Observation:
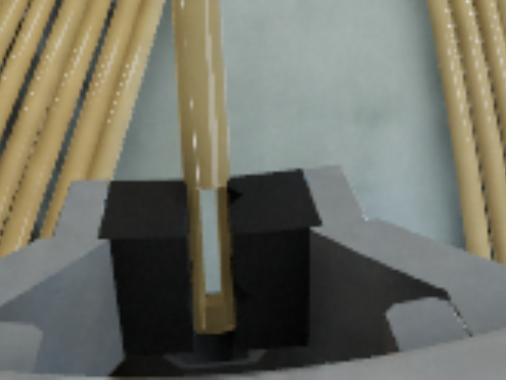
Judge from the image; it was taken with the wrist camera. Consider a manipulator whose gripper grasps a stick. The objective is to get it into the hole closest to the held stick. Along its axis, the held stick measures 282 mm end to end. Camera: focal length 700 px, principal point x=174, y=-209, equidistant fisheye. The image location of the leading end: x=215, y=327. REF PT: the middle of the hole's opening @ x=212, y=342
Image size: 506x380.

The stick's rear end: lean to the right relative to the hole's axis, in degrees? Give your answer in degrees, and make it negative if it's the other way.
-4.8
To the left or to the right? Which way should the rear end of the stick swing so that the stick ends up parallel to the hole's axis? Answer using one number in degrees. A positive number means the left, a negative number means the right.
-4.8
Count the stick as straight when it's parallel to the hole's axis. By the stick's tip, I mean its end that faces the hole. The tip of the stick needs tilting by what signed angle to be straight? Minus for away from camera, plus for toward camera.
-3.5°
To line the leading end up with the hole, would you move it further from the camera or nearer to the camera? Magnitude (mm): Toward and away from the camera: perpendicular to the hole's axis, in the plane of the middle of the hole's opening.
Further, 1.9 mm
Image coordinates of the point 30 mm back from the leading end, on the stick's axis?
x=203, y=122
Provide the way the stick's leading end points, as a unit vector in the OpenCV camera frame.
[0.06, 0.97, -0.23]
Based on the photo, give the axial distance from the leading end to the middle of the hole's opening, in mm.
4.1 mm
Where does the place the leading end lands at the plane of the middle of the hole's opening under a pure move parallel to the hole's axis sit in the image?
x=214, y=350
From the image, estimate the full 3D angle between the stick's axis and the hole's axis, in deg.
5.9°
